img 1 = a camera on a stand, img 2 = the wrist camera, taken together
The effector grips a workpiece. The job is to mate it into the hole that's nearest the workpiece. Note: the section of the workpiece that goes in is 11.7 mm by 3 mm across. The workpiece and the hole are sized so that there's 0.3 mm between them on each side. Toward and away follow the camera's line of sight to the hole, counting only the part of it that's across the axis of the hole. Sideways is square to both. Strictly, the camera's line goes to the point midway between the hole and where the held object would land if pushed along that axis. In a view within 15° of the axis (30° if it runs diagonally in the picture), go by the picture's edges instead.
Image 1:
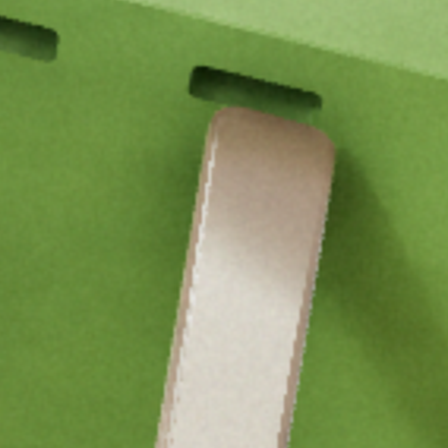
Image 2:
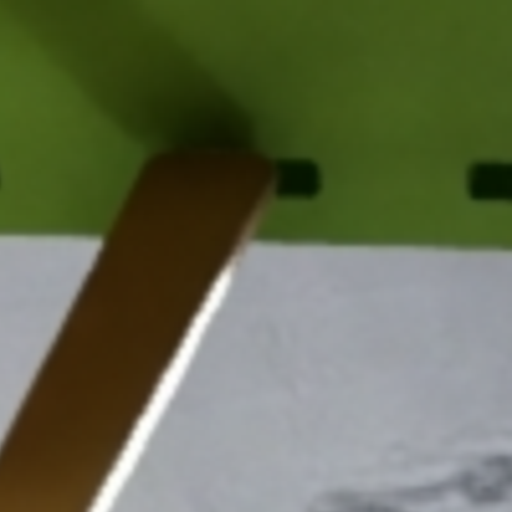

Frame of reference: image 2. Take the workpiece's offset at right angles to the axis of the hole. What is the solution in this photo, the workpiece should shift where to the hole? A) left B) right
B
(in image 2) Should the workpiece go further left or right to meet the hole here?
right
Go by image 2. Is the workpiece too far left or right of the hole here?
left
